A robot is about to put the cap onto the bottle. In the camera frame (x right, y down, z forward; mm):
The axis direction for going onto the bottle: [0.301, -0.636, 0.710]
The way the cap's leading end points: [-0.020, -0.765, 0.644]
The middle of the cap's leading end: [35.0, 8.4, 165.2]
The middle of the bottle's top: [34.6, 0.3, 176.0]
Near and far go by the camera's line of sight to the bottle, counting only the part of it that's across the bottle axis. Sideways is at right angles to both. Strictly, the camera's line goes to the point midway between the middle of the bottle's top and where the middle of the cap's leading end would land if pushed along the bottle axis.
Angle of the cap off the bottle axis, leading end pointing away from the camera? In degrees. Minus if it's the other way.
-8
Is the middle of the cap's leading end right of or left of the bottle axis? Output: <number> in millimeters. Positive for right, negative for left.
4.4
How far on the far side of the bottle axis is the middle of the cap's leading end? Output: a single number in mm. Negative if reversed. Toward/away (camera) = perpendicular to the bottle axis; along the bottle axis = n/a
-1.3
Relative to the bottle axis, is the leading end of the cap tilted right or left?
Left
